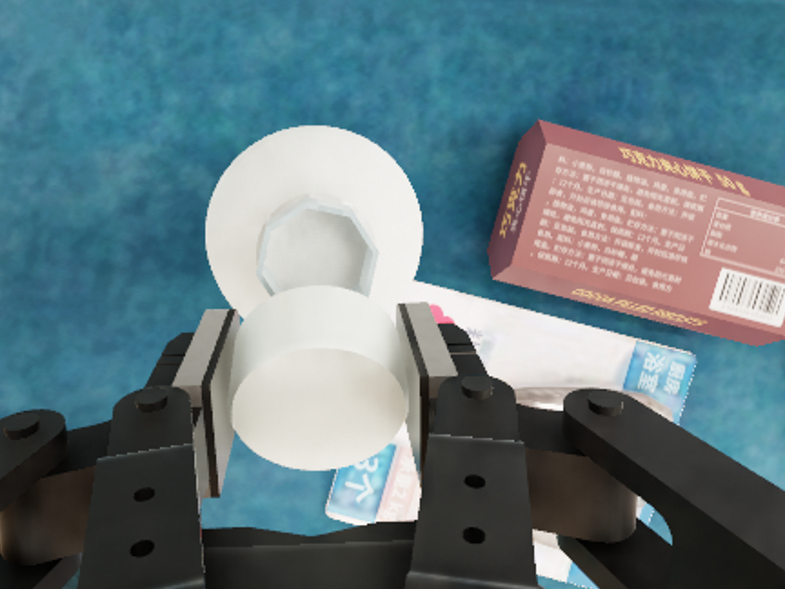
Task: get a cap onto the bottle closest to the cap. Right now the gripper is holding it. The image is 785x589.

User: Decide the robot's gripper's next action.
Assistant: Swing the cap's rear end 25 deg up in the image, pivoting on its leading end. Shift the cap 15.6 mm up in the image. Then push it straight on.
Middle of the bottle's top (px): [317, 263]
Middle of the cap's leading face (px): [317, 351]
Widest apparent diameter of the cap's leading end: 166 px
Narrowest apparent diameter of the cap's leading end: 124 px
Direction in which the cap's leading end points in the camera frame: [-0.04, -0.51, 0.86]
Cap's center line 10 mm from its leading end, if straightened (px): [318, 366]
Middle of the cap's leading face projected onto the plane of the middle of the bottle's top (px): [316, 326]
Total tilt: 25 deg
